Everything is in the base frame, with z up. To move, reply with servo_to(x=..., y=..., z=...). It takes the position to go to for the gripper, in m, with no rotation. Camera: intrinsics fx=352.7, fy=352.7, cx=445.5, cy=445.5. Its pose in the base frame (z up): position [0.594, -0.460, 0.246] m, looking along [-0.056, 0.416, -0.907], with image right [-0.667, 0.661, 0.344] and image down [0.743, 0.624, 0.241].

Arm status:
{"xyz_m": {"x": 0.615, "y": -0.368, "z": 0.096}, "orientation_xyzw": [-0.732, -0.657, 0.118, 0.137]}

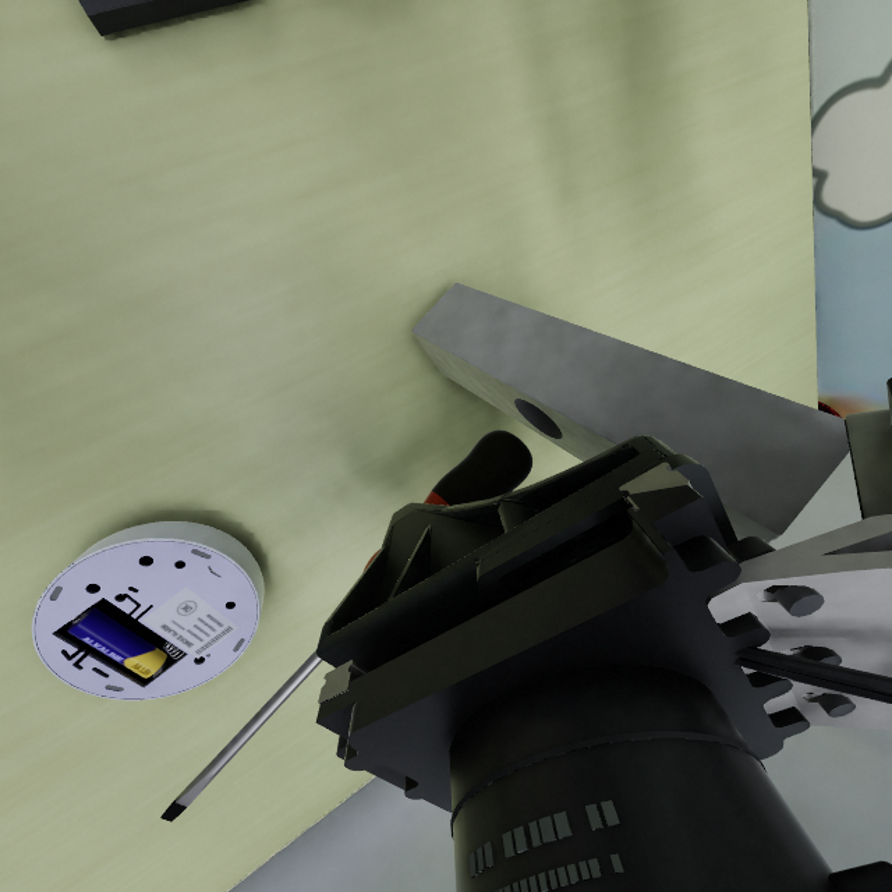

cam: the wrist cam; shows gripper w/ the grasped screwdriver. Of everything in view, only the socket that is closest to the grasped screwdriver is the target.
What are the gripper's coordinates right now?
{"x": 0.615, "y": -0.368, "z": 0.096}

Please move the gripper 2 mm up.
servo_to(x=0.615, y=-0.368, z=0.098)
